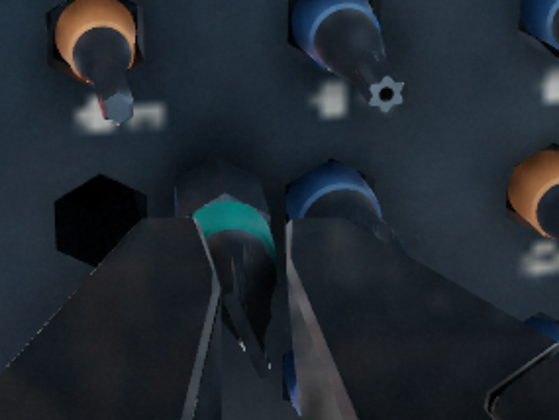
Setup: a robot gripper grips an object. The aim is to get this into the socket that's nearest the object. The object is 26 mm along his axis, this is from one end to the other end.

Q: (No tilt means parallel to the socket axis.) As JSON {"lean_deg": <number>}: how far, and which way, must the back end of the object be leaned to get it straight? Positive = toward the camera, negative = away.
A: {"lean_deg": -7.0}
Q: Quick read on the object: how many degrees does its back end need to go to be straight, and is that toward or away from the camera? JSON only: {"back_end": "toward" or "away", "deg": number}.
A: {"back_end": "away", "deg": 7.0}
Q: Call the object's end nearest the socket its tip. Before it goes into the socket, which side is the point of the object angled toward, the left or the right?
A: It's angled toward the right.
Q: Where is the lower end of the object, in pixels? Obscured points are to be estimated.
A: [216, 199]
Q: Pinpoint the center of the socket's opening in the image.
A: [101, 222]
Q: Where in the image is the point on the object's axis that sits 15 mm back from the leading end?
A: [232, 271]
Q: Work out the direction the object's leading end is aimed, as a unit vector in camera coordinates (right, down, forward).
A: [-0.05, -0.27, 0.96]
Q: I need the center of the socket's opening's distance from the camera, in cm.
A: 12.3 cm
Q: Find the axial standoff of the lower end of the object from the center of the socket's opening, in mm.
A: 2
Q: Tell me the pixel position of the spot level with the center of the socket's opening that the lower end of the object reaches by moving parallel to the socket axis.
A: [212, 190]
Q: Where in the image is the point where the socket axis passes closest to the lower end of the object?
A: [103, 231]
